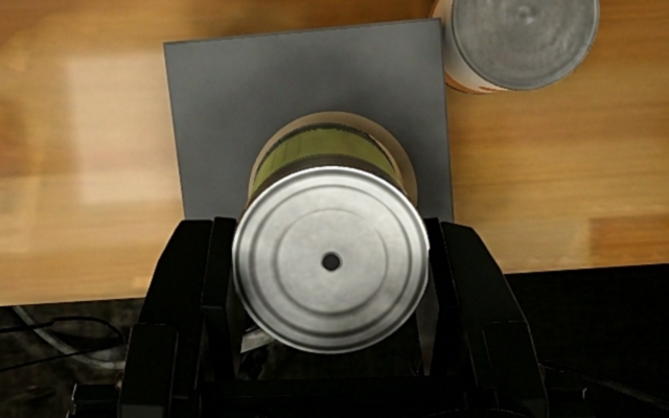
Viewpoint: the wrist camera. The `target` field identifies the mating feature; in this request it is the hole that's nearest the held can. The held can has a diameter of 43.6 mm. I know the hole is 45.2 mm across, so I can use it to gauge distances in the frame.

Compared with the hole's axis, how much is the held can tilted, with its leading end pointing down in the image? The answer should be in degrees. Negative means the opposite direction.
-7.3

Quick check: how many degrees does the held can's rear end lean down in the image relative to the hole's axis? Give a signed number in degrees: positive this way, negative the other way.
+7.3

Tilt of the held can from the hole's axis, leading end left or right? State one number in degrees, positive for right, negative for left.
-0.8

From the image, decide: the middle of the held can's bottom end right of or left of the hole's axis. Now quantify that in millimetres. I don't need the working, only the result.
2.4 mm left

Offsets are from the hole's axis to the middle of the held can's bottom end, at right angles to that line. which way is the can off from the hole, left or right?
left

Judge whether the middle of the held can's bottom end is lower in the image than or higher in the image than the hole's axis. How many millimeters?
2.2 mm higher

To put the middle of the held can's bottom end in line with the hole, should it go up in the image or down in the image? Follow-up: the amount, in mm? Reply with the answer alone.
2.2 mm down
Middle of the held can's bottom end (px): (325, 193)
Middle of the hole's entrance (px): (333, 196)
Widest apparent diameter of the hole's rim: 142 px
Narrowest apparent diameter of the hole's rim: 140 px
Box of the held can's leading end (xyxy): [253, 122, 397, 261]
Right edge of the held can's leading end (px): (397, 193)
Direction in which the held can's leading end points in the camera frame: [-0.03, -0.27, 0.96]
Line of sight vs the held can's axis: 14.4 deg

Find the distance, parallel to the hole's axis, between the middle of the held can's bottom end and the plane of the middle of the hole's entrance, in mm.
Hard to tell from nearly end-on: roughly 0 to 18 mm. A look from the side would settle it.
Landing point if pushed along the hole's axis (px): (325, 189)
